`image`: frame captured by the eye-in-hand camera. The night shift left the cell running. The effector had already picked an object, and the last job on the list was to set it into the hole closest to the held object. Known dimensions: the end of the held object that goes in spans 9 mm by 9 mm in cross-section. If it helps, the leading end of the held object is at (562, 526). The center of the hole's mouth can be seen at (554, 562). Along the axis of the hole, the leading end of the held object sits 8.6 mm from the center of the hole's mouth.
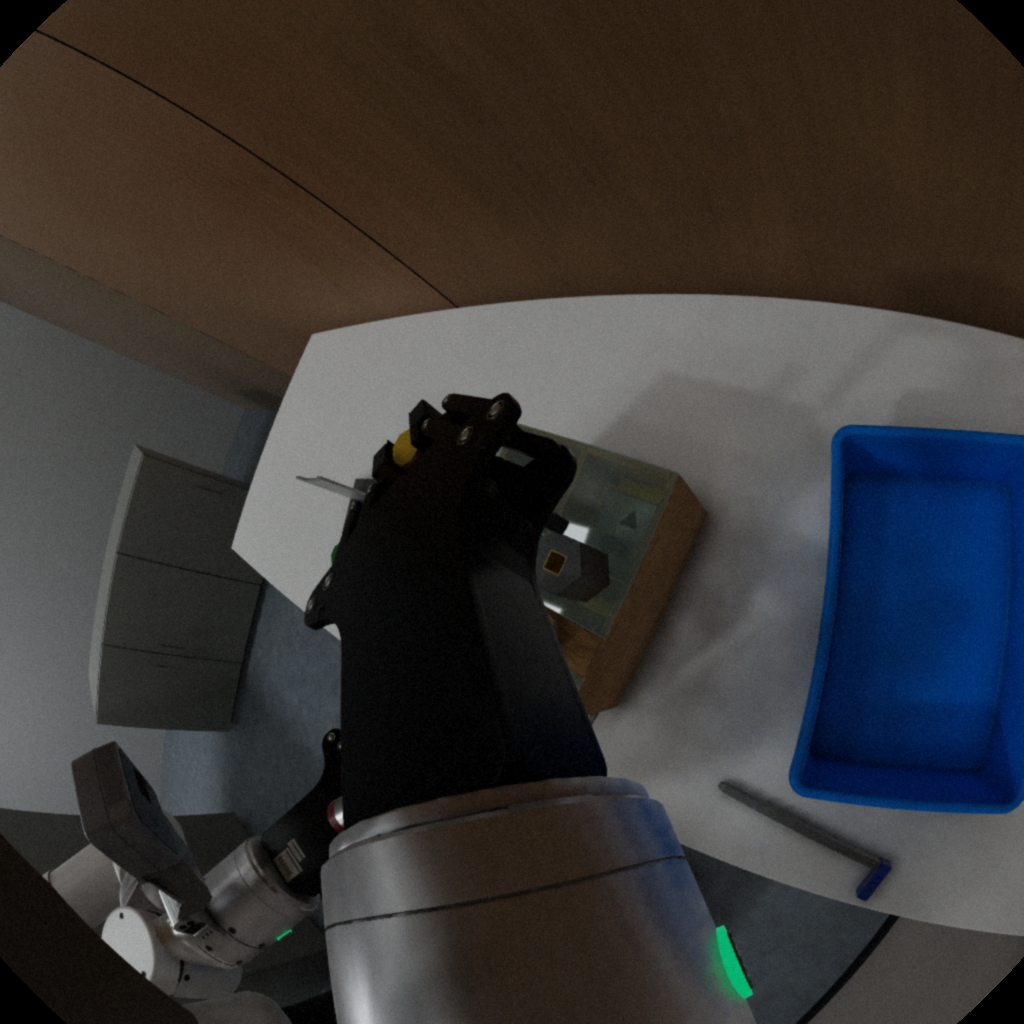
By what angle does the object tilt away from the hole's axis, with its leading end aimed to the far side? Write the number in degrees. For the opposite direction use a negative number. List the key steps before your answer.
Leading end at (562, 526)
50 mm back along its center line: (512, 501)
If it were straight, that would be at (512, 501)
The difference has a component of 0.0 px to the near side
At about 1.65 px/mm, that's 0.0 / 1.65 = 0.0 mm
Its back end leans asin(0.0 / 50) = 0° that way
Final answer: 0
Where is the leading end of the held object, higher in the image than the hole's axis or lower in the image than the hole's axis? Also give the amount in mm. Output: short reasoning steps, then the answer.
Leading end at (562, 526), hole at (554, 562)
Gap along the axis ≈ 8.6 mm
Pushed straight in, it lands at (568, 529)
Its miss has a component of 36.1 px toward the top of the picture
Scale that way ≈ 1.73 px/mm
Offset = 36.1 / 1.73 = 20.9 mm
Final answer: higher, 20.9 mm
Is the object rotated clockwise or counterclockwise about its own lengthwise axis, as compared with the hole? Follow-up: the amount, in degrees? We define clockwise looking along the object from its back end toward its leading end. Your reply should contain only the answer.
clockwise, 6°
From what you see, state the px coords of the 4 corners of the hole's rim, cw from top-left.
(551, 550), (566, 557), (558, 574), (543, 567)
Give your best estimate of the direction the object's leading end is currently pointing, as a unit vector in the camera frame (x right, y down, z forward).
[0.55, 0.26, 0.79]
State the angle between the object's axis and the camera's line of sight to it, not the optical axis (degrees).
32°
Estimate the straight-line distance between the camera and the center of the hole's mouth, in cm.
27.1 cm
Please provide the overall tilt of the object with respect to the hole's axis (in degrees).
1°
